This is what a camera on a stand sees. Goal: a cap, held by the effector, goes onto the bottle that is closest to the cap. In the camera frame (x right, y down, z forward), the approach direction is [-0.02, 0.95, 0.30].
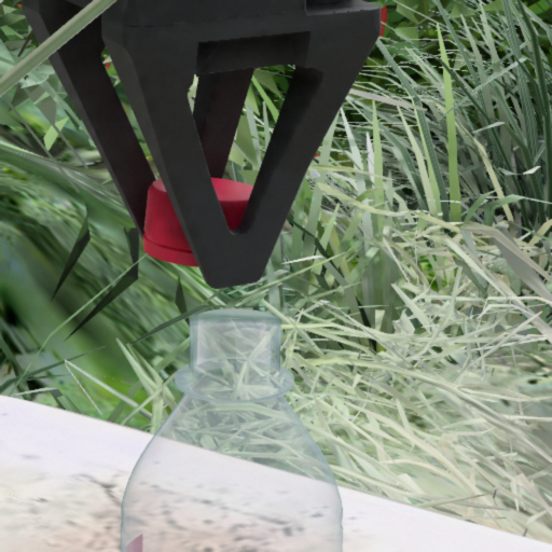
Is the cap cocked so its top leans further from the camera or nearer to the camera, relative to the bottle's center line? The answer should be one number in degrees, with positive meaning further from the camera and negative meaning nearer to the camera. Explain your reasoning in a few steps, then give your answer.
Lower end at [202, 252]
10 mm back along its center line: [205, 216]
If it were straight, that would be at [202, 216]
The difference has a component of 0.5 px further from the camera
At about 1.01 px/mm, that's 0.5 / 1.01 = 0.5 mm
Its top leans asin(0.5 / 10) = 3° that way, so its lower end points nearer to the camera
Answer: +3

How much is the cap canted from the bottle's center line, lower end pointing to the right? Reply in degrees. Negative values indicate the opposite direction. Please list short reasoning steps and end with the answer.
Lower end at [202, 252]
10 mm back along its center line: [205, 216]
If it were straight, that would be at [202, 216]
The difference has a component of 2.8 px to the right
At about 3.76 px/mm, that's 2.8 / 3.76 = 0.7 mm
Its top leans asin(0.7 / 10) = 4° that way, so its lower end points to the left
Answer: -4

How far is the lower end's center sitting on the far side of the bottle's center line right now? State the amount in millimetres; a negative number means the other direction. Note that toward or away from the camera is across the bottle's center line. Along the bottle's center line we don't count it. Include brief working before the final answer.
Lower end at [202, 252], bottle at [235, 323]
Gap along the axis ≈ 20.4 mm
Pushed straight on, it lands at [201, 324]
Its miss has a component of 2.4 px nearer to the camera
Scale that way ≈ 1.2 px/mm
Offset = 2.4 / 1.2 = 2.0 mm
Answer: -2.0
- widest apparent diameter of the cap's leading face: 119 px
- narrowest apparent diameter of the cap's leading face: 28 px
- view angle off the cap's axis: 76°
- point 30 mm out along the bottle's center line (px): [237, 216]
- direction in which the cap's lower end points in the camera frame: [-0.10, 0.96, 0.25]
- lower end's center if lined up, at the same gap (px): [236, 251]
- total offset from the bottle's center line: 9.4 mm
